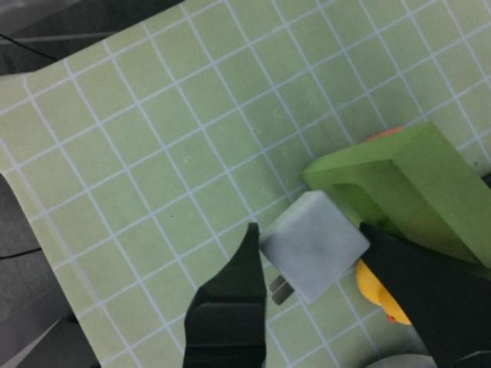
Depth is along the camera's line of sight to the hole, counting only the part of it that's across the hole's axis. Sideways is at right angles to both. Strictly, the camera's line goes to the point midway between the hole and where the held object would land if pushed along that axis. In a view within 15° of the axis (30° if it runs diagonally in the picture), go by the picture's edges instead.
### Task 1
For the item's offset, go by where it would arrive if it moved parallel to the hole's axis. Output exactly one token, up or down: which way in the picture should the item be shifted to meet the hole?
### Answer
down

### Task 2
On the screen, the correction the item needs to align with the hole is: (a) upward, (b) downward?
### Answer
(b) downward

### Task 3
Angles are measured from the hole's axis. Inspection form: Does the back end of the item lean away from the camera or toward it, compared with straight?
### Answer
The back end leans 2° toward the camera.

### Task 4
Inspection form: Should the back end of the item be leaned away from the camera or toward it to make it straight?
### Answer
The back end should be leaned 2° away from the camera.

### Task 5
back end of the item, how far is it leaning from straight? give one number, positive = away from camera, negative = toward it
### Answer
-2°
